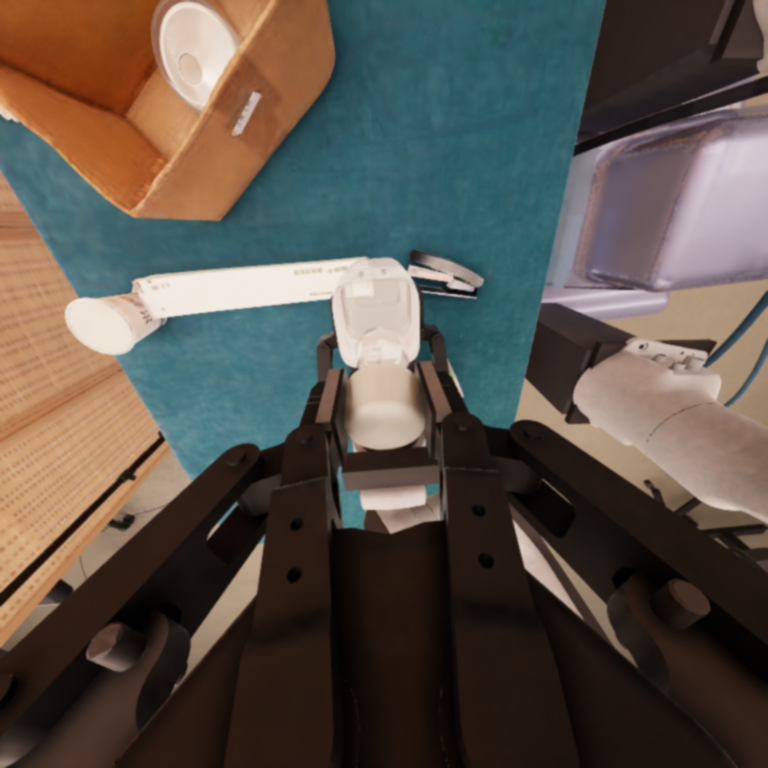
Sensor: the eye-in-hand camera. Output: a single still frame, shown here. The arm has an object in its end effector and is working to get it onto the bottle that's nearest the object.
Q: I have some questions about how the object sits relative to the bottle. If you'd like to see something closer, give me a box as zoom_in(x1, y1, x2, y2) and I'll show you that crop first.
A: zoom_in(310, 320, 450, 460)
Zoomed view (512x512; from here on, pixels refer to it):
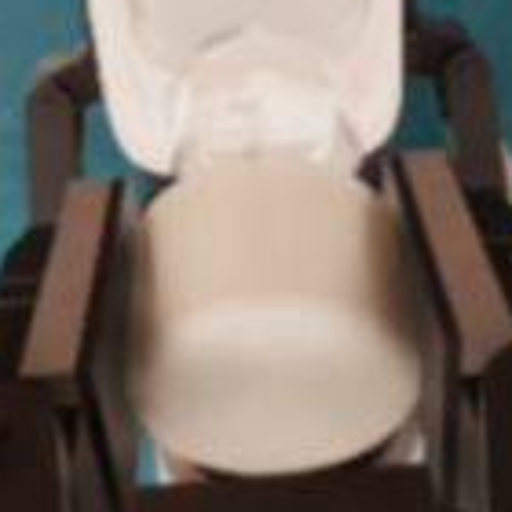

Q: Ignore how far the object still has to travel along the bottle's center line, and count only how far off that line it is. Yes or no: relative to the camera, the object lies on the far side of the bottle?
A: Yes

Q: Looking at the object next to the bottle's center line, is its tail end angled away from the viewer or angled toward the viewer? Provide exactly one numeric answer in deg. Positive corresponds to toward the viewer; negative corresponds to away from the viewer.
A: -17

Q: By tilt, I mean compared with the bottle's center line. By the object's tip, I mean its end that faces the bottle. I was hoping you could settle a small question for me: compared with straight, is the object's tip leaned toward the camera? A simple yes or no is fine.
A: Yes

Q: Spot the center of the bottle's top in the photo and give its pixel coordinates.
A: (266, 162)

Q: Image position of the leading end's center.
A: (265, 256)

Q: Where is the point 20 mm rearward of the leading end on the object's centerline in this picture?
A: (274, 395)

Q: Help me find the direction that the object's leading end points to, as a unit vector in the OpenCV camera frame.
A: [-0.05, -0.73, 0.69]

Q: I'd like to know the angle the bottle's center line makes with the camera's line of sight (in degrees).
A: 26 deg

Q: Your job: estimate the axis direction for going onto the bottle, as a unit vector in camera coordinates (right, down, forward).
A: [-0.04, -0.50, 0.86]

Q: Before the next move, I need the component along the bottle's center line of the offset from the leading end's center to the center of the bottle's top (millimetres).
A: 19.3 mm

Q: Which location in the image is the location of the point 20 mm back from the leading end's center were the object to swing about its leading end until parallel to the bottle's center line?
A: (271, 357)

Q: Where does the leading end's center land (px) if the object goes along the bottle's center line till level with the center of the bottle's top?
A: (260, 182)
